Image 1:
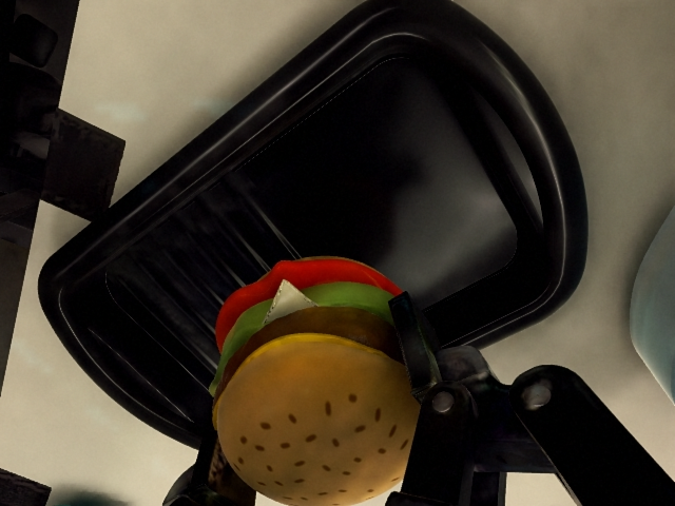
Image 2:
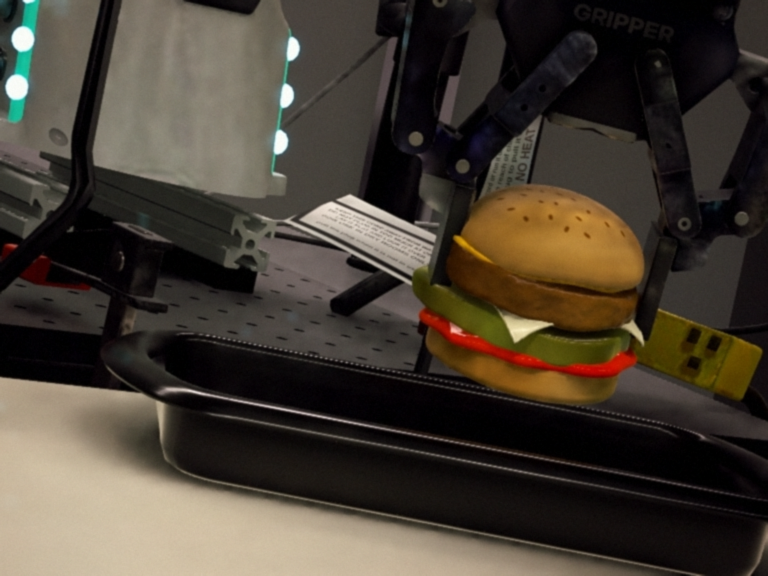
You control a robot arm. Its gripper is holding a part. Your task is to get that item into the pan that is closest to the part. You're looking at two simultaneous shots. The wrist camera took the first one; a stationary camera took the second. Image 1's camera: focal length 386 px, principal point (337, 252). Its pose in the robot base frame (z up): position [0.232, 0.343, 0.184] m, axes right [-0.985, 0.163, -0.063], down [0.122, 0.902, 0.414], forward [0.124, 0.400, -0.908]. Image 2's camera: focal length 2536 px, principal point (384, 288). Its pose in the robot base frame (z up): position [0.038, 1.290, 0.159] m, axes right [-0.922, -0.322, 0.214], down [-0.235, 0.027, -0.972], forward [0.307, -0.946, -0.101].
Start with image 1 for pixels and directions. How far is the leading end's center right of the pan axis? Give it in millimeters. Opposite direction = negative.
17
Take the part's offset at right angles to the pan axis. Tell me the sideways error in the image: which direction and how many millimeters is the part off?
Right, 17 mm
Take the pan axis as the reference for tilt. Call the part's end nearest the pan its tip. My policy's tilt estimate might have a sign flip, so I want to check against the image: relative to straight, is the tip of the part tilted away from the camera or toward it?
The tip is tilted toward the camera.
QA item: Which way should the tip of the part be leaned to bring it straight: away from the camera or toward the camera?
The tip should be leaned 6° away from the camera.
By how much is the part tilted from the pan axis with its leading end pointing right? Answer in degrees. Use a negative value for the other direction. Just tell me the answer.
-8
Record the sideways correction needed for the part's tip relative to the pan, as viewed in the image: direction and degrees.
Right, 8°
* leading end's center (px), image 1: (324, 324)
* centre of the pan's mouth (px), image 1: (290, 295)
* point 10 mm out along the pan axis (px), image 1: (287, 306)
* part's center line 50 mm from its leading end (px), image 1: (328, 439)
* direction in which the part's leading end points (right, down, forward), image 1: [-0.05, -0.54, 0.84]
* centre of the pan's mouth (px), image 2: (463, 412)
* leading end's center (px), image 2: (518, 368)
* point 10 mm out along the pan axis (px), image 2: (469, 385)
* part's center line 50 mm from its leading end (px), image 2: (555, 235)
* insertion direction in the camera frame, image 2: [-0.21, 0.97, 0.10]
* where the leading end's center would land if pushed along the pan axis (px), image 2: (505, 425)
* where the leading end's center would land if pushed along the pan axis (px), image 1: (328, 298)
